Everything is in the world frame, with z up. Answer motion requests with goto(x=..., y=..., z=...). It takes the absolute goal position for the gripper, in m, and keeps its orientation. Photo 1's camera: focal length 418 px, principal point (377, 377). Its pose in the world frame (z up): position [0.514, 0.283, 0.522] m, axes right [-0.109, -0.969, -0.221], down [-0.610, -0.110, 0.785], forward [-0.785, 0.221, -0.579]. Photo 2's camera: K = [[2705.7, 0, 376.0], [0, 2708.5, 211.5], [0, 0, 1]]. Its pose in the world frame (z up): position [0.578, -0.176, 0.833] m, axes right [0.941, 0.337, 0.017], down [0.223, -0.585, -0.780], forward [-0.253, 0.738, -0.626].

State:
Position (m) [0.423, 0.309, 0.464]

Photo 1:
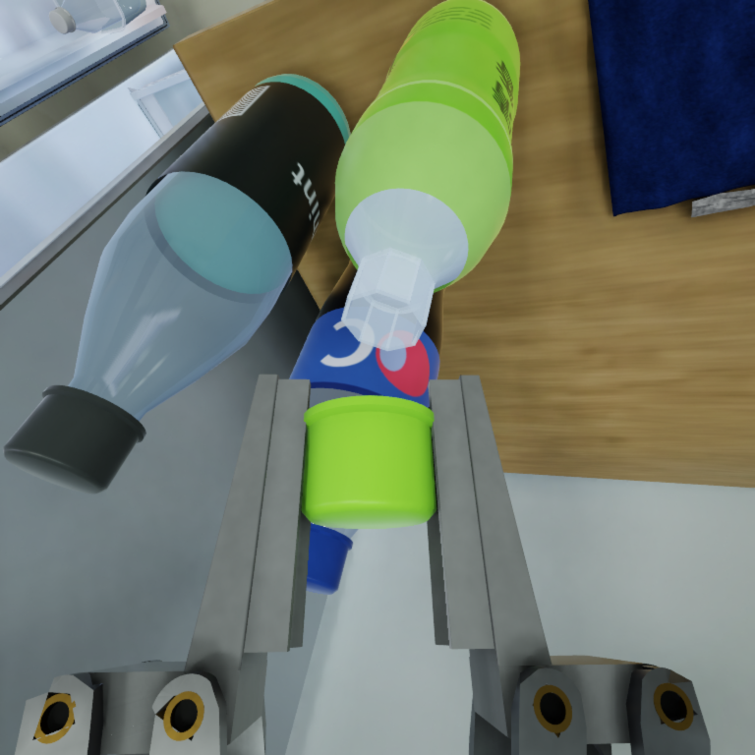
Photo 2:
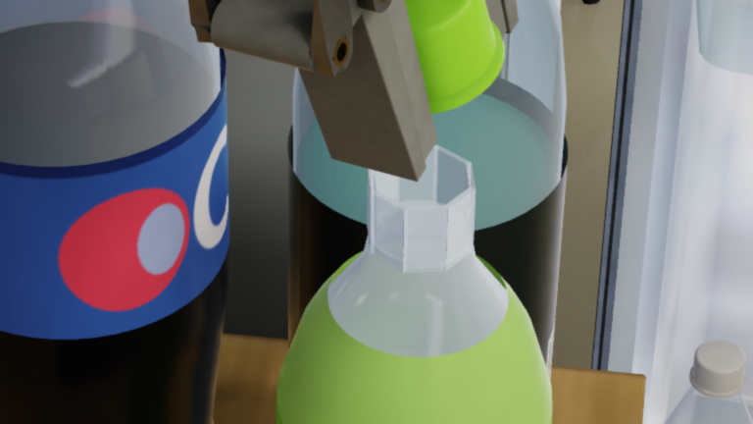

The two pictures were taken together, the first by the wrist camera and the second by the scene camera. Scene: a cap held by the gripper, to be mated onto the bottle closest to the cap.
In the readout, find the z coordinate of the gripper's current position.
0.464 m
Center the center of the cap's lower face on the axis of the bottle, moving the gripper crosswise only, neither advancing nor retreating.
goto(x=0.419, y=0.314, z=0.464)
